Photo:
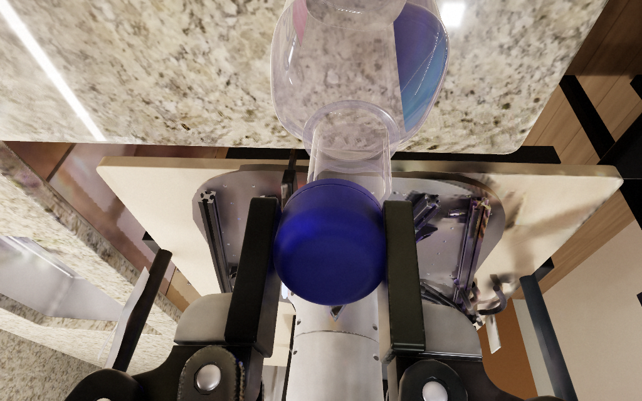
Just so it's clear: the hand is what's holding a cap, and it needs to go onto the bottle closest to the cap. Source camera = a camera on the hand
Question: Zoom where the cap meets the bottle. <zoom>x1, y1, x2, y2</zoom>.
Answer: <zoom>220, 130, 460, 370</zoom>
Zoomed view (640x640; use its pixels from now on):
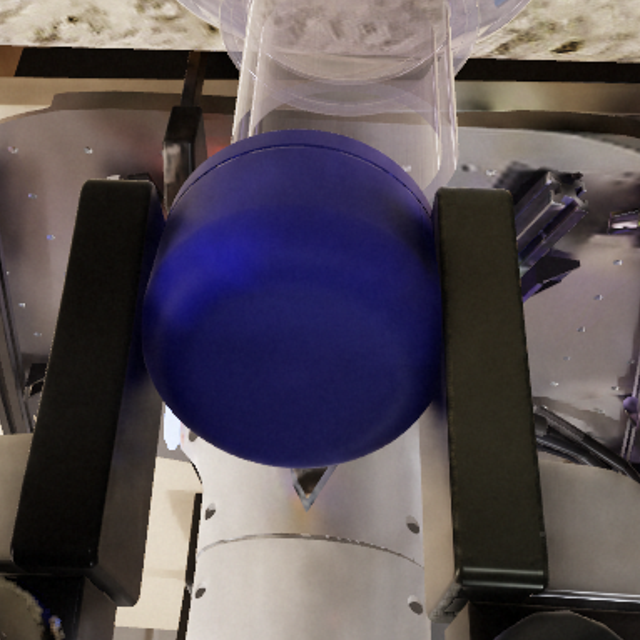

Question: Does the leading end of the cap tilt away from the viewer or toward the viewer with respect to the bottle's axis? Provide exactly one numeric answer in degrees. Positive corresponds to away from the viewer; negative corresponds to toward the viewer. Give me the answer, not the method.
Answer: 26

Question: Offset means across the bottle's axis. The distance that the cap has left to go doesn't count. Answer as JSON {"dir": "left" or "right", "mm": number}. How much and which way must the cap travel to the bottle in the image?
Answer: {"dir": "right", "mm": 4.2}

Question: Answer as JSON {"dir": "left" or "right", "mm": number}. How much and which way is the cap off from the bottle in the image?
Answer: {"dir": "left", "mm": 4.2}

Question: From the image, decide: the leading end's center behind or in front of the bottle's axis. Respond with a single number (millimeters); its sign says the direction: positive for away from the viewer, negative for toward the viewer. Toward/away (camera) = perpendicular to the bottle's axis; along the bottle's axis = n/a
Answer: 6.1

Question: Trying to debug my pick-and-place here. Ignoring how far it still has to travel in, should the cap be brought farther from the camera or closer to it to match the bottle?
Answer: Closer
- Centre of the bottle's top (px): (343, 157)
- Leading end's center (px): (301, 253)
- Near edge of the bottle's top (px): (349, 78)
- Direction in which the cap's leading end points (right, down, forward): [0.08, -0.46, 0.88]
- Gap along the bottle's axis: 9.0 mm
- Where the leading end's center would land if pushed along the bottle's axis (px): (305, 188)
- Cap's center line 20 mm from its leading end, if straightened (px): (290, 424)
